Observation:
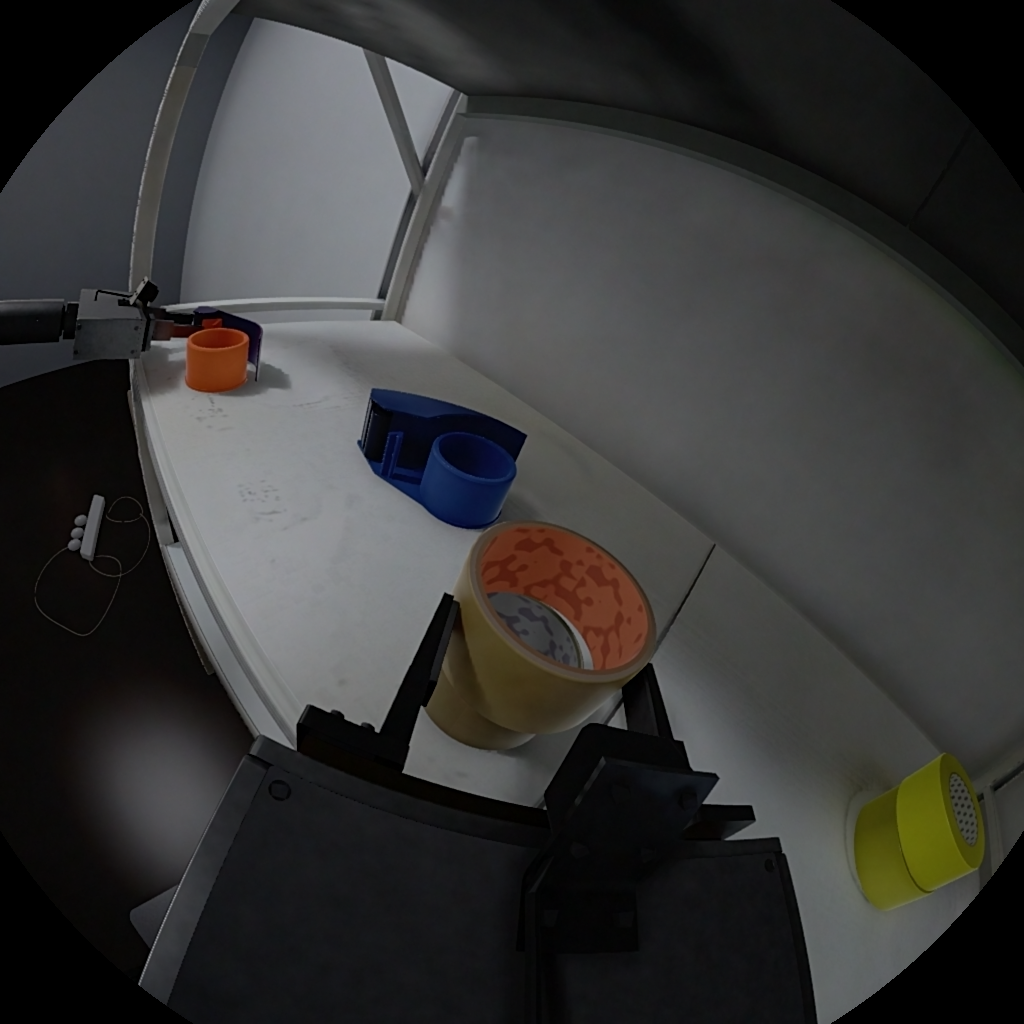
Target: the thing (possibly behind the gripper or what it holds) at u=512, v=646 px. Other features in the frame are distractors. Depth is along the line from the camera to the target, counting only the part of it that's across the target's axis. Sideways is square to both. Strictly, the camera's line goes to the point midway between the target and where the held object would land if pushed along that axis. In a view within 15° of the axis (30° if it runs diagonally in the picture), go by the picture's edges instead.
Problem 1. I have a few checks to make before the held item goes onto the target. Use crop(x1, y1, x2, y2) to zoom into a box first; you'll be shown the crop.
crop(330, 540, 630, 840)
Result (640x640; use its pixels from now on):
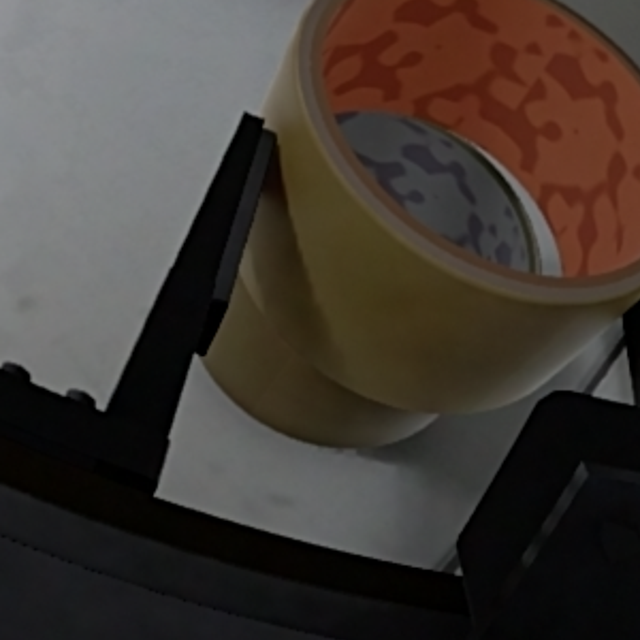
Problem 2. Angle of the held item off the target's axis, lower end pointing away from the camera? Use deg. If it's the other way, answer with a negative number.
-2
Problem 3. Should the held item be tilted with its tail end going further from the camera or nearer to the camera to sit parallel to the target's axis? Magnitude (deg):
2 deg nearer
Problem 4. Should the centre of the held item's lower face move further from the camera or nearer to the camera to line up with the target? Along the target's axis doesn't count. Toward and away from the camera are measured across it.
further
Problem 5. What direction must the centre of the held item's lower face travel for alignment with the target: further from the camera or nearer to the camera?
further
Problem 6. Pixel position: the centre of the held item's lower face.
[415, 239]
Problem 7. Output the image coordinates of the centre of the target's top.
[390, 226]
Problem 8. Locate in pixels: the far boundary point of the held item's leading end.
[485, 135]
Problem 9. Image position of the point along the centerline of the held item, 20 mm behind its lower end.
[452, 188]
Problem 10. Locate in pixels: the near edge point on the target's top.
[299, 347]
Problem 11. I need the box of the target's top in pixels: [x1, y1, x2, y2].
[220, 94, 544, 384]
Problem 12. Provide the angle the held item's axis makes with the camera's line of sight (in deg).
41
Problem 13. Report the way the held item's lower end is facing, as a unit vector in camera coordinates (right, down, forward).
[-0.37, 0.75, 0.54]
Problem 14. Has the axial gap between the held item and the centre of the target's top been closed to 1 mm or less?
no
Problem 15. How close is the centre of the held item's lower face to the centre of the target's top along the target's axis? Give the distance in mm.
14 mm
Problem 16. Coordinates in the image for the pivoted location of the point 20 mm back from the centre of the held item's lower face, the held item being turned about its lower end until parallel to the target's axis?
[451, 189]
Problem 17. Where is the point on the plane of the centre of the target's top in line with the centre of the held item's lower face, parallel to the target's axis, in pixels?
[392, 270]
